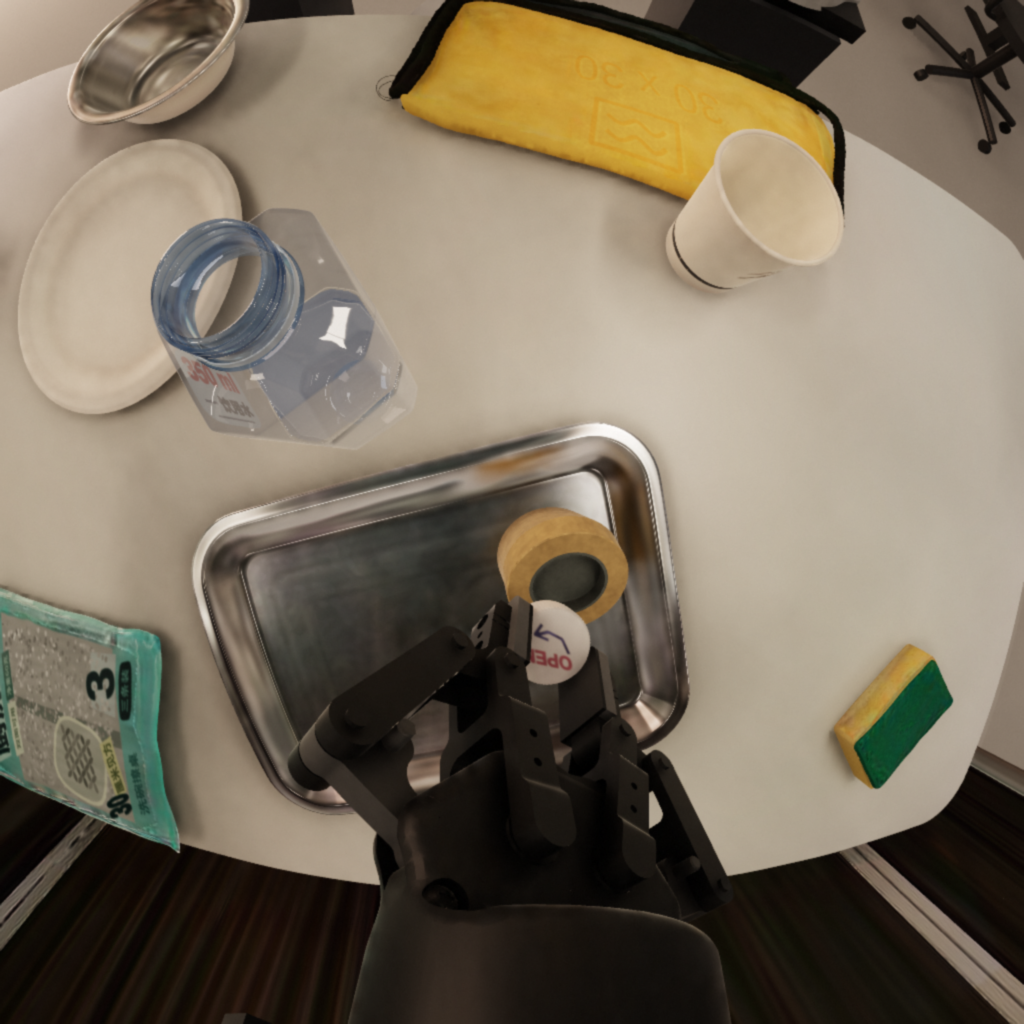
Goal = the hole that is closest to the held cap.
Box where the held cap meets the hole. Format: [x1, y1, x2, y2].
[410, 470, 650, 710]
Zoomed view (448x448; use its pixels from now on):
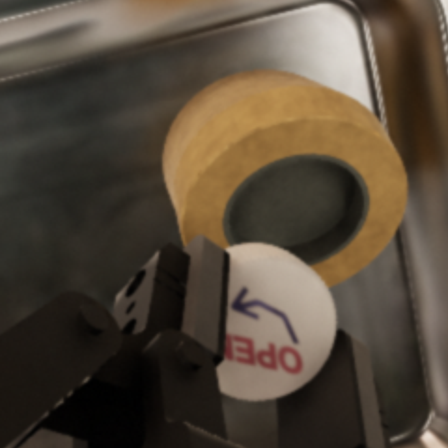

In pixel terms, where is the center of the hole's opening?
[297, 215]

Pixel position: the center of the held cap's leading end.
[248, 315]

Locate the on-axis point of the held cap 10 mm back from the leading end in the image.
[261, 329]

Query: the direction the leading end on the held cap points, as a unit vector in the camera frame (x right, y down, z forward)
[-0.21, -0.05, 0.98]

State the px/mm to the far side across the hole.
3.1

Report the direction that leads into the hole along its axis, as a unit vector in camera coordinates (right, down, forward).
[-0.15, -0.51, 0.85]

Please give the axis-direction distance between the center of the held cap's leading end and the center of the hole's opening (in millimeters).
34.3 mm

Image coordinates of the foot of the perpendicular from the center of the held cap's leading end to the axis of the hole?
[333, 312]

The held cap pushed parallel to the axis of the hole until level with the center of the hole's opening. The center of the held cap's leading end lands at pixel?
[221, 215]

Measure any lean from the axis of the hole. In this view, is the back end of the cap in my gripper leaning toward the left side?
No

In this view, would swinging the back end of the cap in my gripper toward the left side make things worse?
No

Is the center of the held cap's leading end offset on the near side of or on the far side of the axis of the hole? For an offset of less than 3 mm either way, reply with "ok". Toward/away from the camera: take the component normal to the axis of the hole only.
near side

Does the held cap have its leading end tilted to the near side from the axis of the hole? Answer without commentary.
no

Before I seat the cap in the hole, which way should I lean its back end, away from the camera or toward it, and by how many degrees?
Away from the camera, by 26 degrees.
